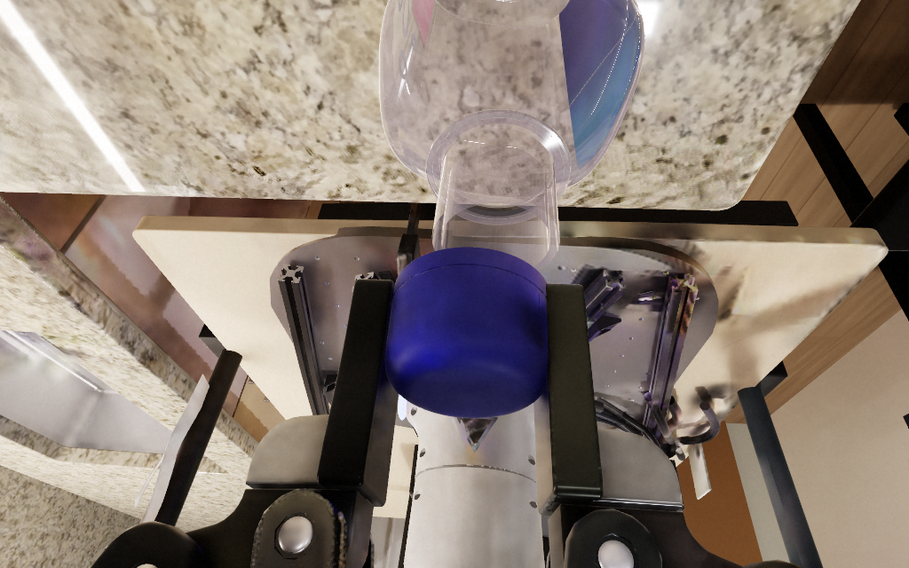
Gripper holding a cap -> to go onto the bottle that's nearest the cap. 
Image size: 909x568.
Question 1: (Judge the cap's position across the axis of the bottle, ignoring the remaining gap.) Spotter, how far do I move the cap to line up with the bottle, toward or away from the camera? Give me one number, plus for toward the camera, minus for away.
+6 mm
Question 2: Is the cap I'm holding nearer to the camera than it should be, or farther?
It's farther than it should be.
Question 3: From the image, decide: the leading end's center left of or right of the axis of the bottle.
left
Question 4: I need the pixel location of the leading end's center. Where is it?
(471, 297)
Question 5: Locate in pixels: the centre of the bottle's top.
(495, 243)
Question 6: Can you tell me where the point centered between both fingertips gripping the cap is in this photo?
(471, 305)
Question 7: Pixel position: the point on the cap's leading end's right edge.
(549, 300)
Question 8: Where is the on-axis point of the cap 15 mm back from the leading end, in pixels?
(467, 364)
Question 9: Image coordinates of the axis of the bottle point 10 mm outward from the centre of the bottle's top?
(493, 283)
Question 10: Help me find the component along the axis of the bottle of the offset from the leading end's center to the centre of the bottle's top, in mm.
9
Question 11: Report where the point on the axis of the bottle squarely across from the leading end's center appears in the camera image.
(493, 279)
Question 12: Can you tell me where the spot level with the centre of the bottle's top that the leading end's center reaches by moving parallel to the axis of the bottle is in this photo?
(473, 261)
